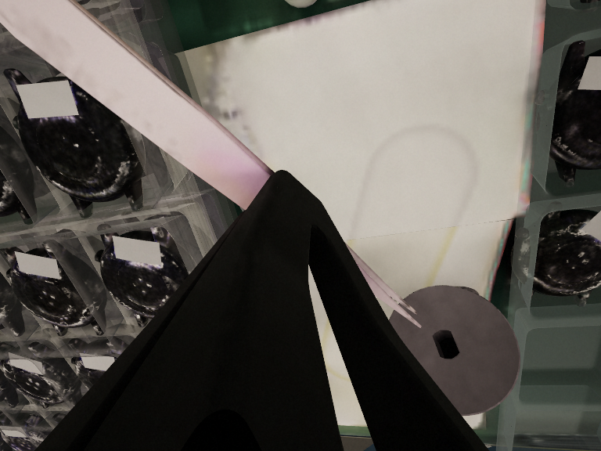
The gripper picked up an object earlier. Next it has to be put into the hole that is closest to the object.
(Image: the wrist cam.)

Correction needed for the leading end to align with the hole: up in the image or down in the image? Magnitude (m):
Down, 0.0060 m
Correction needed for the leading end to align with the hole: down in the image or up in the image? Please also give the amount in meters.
Down, 0.0060 m
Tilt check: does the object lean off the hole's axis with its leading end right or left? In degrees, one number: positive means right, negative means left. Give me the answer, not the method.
15
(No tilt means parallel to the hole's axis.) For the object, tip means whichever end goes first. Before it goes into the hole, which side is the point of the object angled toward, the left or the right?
It's angled toward the right.
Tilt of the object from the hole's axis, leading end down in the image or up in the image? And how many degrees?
Down, 13 degrees
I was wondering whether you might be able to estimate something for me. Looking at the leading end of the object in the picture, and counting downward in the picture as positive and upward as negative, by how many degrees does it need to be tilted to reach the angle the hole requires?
-13°
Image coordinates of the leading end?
(418, 319)
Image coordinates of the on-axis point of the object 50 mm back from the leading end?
(324, 244)
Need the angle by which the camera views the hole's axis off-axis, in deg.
9 degrees
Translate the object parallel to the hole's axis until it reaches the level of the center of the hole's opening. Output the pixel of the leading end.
(426, 328)
